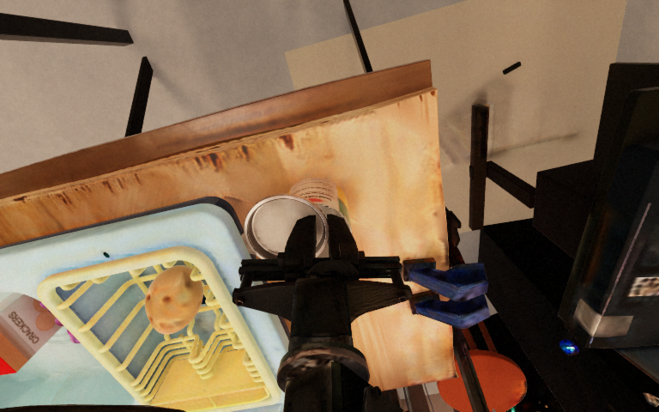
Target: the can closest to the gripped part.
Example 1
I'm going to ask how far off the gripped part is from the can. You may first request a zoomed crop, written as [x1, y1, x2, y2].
[210, 130, 420, 340]
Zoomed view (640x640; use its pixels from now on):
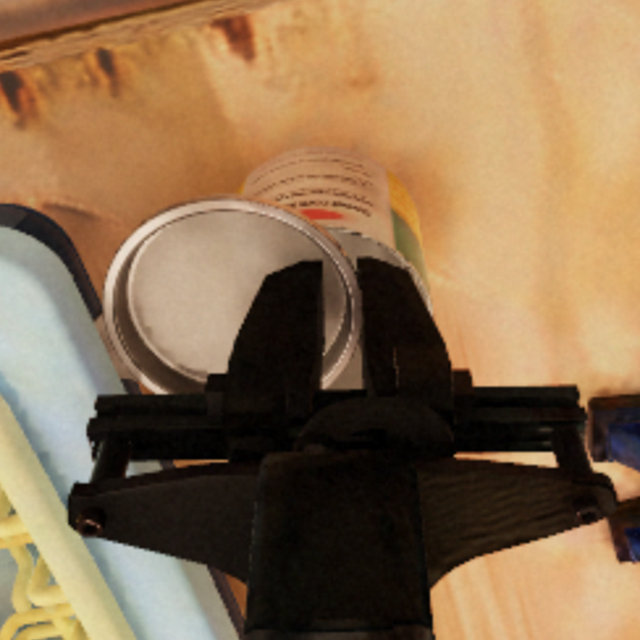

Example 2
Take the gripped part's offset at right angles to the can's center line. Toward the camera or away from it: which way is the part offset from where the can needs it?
Toward

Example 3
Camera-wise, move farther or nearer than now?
Farther

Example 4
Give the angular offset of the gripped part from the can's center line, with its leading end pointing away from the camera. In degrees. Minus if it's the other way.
1

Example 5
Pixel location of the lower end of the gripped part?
(237, 296)

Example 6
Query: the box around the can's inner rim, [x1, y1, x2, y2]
[207, 228, 429, 416]

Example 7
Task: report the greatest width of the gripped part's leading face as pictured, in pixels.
222 px

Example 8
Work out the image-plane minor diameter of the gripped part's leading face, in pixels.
187 px

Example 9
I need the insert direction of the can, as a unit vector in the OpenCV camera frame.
[-0.02, -0.46, 0.89]

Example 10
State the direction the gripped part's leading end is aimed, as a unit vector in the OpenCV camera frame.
[-0.02, -0.44, 0.90]

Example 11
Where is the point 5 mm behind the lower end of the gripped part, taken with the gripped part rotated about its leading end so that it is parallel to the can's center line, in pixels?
(235, 307)

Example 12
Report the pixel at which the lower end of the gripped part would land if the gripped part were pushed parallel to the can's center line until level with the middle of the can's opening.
(239, 287)
